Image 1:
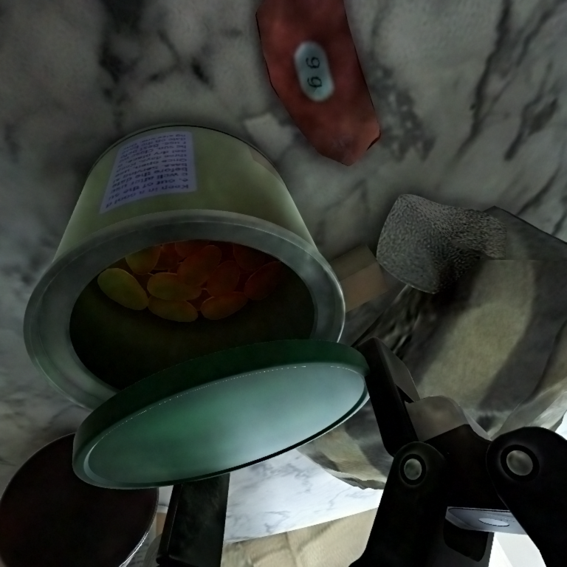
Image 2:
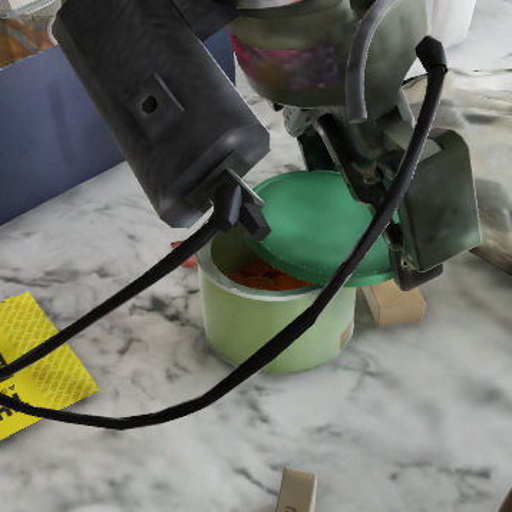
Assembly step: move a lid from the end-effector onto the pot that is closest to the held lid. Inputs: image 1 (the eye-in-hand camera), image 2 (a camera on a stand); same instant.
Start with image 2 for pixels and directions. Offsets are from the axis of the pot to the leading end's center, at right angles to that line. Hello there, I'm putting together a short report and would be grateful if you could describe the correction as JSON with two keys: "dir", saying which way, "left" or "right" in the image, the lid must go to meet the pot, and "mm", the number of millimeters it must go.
{"dir": "left", "mm": 25.6}
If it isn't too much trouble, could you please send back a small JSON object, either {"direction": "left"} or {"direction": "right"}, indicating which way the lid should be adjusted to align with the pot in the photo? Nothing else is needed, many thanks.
{"direction": "left"}
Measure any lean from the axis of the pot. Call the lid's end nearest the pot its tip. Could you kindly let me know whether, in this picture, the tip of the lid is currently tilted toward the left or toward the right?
The tip is tilted toward the left.
